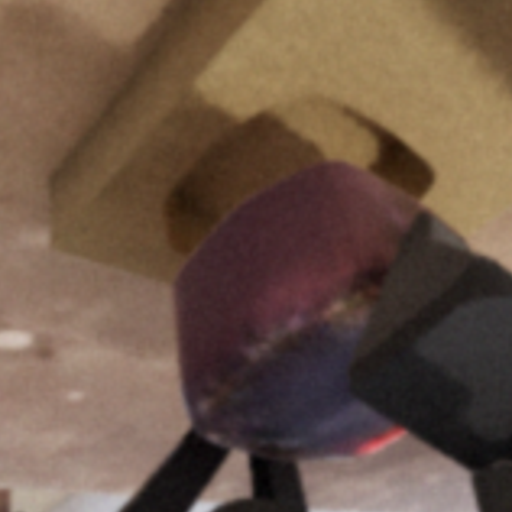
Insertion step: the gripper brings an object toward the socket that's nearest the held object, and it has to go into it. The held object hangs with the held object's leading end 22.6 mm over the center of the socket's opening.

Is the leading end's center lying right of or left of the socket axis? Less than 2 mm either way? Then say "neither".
neither
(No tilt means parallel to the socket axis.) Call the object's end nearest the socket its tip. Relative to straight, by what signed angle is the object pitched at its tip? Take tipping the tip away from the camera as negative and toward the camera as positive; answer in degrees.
-7°
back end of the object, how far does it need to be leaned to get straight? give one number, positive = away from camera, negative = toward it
+7°
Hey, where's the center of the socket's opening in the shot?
(304, 204)
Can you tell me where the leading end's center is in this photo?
(323, 270)
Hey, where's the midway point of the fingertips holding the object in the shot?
(339, 317)
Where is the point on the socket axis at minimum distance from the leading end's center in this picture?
(325, 271)
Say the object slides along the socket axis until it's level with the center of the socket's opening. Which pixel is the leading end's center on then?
(302, 204)
